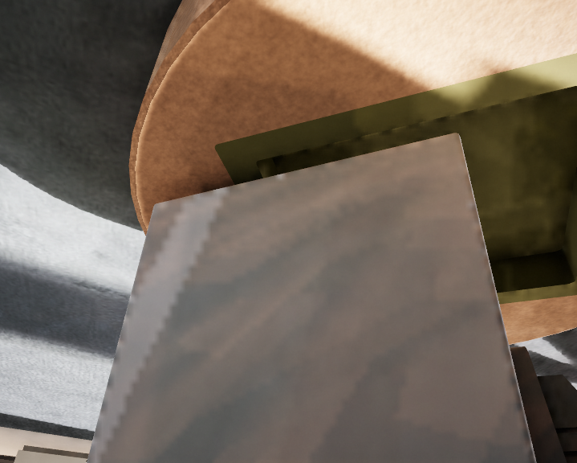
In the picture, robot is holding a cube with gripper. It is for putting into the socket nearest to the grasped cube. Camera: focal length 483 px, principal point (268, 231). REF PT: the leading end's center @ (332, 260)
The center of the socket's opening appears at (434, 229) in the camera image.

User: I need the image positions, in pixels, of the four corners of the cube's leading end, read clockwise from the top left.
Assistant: (152, 202), (458, 130), (475, 306), (259, 334)

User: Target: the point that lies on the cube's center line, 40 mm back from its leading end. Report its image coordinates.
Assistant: (337, 411)

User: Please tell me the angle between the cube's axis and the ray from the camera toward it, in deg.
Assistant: 55 degrees

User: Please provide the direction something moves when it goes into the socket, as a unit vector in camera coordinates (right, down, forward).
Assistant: [0.06, -0.78, 0.62]

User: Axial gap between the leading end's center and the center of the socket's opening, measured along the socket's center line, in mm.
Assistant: 7 mm

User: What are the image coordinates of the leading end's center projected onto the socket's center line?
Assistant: (438, 250)

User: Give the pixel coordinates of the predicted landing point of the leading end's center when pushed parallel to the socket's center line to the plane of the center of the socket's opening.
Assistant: (331, 240)

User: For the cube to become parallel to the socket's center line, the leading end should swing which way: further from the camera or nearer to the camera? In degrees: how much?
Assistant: Nearer, 1 degree

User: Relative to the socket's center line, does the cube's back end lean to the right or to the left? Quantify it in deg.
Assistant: 0 degrees

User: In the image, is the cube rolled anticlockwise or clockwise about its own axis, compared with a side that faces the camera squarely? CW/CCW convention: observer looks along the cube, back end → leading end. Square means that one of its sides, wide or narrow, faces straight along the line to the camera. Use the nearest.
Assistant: Anticlockwise
